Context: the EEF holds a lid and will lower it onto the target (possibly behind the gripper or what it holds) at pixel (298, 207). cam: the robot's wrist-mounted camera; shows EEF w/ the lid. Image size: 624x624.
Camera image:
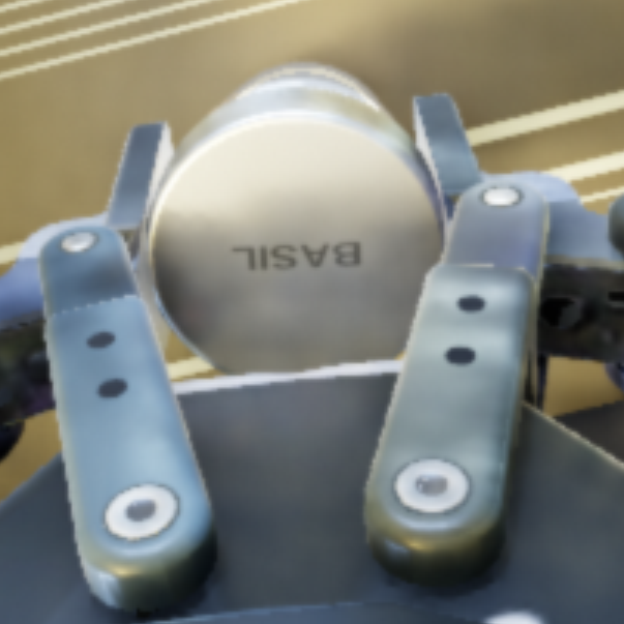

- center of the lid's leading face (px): (297, 223)
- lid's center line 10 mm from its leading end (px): (296, 249)
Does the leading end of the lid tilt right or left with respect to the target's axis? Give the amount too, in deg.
left, 0.2 deg
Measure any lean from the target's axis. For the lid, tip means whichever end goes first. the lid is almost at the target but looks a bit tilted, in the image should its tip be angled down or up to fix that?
its tip should be angled down.
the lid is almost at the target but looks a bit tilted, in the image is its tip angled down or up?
its tip is angled up.
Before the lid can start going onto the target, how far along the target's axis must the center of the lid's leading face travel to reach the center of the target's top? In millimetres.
Unclear from nearly end-on: roughly 7 to 27 mm. A side view would help.
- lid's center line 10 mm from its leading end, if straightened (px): (296, 235)
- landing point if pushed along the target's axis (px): (299, 207)
